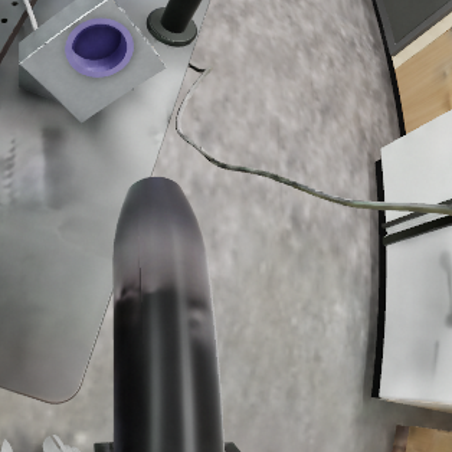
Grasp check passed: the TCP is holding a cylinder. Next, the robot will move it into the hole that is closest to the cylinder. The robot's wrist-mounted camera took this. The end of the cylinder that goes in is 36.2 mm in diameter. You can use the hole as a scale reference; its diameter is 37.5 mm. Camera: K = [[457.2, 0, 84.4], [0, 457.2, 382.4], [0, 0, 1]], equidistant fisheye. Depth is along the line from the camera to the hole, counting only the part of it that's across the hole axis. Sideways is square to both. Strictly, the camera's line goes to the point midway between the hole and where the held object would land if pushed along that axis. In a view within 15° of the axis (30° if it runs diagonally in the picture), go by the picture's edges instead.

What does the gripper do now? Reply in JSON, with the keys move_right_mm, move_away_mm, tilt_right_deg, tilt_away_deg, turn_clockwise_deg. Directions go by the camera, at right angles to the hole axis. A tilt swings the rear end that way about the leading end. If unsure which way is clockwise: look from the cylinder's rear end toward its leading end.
{"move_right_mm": 0.2, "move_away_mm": -12.7, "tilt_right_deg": 10, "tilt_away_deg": -8, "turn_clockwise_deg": 0}
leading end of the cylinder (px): (154, 192)
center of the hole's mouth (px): (99, 48)
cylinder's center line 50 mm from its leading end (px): (161, 289)
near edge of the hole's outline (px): (89, 25)
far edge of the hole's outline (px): (108, 70)
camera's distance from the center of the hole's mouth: 33.6 cm
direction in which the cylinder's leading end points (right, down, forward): [0.02, -0.96, 0.29]
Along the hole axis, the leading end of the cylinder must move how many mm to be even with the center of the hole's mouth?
Unclear at this size: probably 131 to 166 mm. A closer look would help.
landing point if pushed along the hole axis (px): (105, 63)
